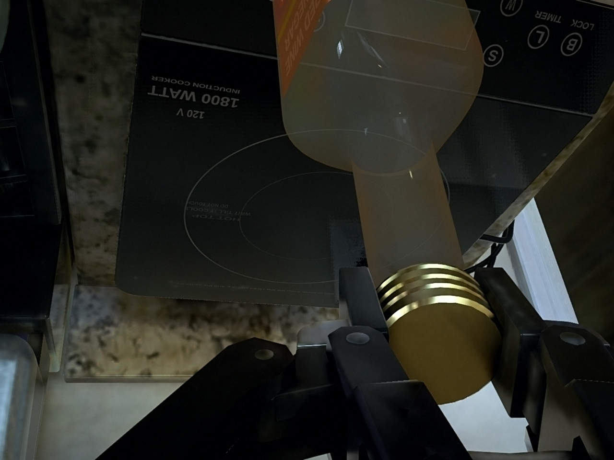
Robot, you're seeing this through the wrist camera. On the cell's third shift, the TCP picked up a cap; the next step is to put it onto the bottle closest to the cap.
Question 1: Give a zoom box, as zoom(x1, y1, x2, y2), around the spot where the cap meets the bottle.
zoom(320, 230, 530, 440)
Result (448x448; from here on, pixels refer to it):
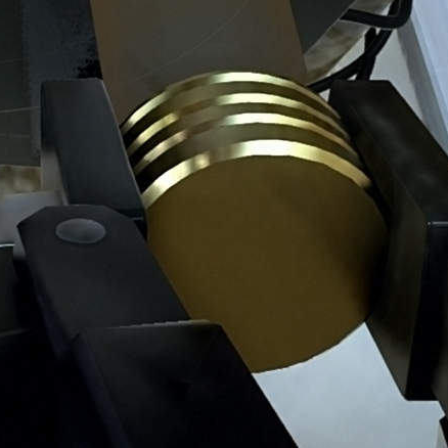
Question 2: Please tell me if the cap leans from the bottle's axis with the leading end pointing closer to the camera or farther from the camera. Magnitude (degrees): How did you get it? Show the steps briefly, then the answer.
If it were straight, the cap would be seen about 66° from end-on
It's seen about 35° from end-on
Its rear end leans 66 - 35 = 31° closer to the camera, so its leading end points farther from the camera
=> Farther, 31°
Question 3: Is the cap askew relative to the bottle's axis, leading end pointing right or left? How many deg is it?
Left, 4°
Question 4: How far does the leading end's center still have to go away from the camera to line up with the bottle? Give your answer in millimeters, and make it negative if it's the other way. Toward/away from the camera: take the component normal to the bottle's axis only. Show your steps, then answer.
Leading end at (226, 183), bottle at (206, 92)
Gap along the axis ≈ 12.2 mm
Pushed straight on, it lands at (207, 93)
Its miss has a component of 1.7 px farther from the camera
Scale that way ≈ 3.82 px/mm
Offset = 1.7 / 3.82 = 0.4 mm
=> -0.4
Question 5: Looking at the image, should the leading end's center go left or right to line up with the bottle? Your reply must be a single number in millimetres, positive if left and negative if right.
0.1
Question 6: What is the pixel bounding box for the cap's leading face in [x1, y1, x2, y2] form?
[97, 68, 356, 288]
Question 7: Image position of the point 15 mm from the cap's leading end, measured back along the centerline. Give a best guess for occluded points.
(252, 259)
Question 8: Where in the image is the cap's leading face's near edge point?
(197, 73)
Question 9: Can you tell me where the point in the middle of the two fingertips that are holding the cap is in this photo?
(209, 152)
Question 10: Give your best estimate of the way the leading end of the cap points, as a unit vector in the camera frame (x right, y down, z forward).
[-0.02, -0.43, 0.90]
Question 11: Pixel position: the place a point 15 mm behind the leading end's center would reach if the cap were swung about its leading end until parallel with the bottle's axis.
(251, 303)
